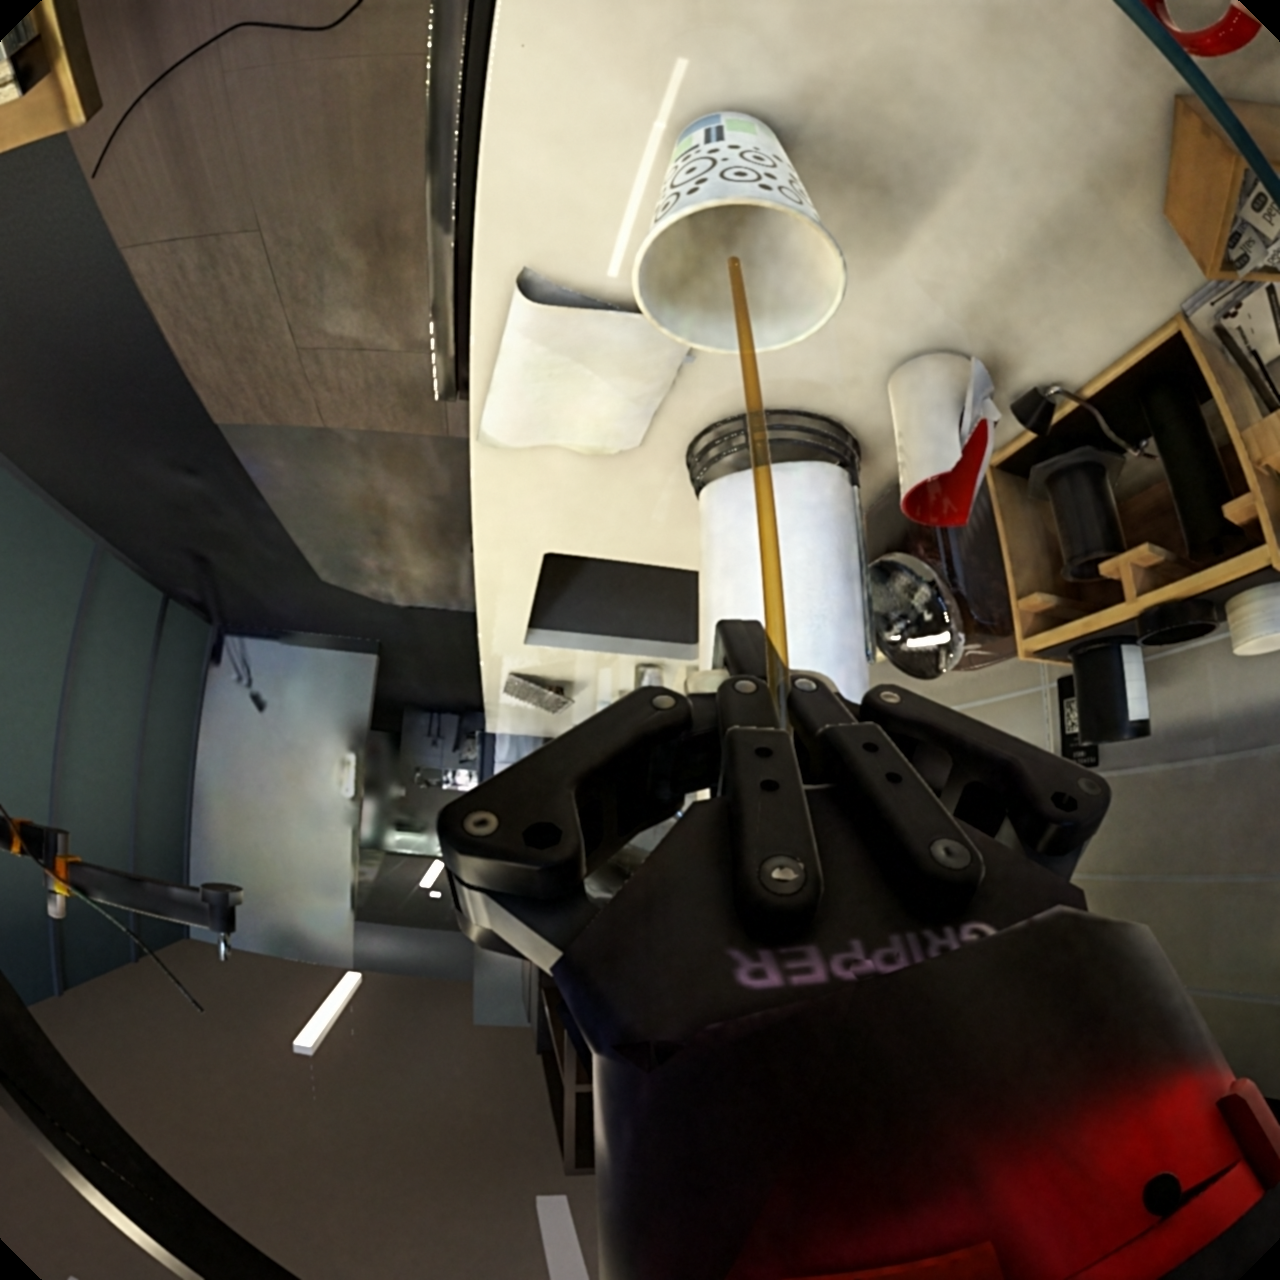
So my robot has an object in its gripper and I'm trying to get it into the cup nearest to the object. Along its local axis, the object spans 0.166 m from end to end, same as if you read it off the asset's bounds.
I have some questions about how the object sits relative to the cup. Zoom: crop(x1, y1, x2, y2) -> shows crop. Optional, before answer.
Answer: crop(440, 0, 950, 510)
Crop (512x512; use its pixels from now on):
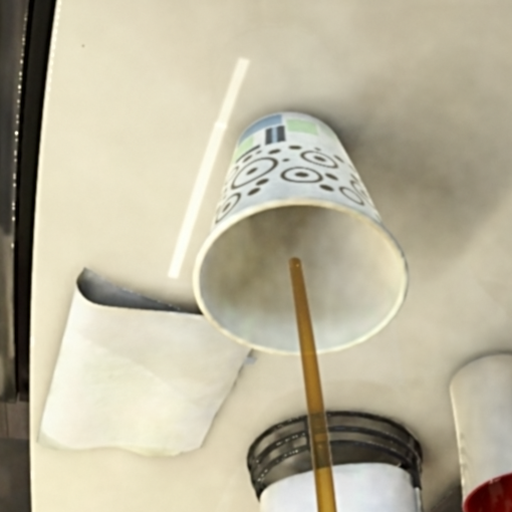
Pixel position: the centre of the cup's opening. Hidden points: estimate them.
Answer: (302, 286)
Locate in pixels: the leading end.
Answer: (294, 261)
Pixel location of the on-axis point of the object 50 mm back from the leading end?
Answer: (309, 357)
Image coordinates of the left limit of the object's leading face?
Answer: (287, 262)
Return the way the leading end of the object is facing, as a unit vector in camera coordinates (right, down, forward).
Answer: [0.01, -0.94, 0.34]
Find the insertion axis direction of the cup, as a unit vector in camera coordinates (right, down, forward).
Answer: [0.04, -0.97, 0.26]
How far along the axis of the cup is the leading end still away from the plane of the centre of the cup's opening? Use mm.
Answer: 24 mm
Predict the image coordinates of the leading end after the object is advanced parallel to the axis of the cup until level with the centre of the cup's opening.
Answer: (290, 222)
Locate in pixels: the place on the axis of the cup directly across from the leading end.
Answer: (305, 327)
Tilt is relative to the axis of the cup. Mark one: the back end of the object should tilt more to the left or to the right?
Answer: left
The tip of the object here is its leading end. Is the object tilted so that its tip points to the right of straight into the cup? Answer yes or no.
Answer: no
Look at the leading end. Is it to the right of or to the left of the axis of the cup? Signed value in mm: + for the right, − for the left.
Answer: -2
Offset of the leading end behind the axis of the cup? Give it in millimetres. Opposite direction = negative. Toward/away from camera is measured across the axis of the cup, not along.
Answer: -34
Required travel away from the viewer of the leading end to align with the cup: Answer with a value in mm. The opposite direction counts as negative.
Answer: 34
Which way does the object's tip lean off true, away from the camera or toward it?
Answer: Away
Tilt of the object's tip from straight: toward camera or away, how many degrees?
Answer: Away, 4°
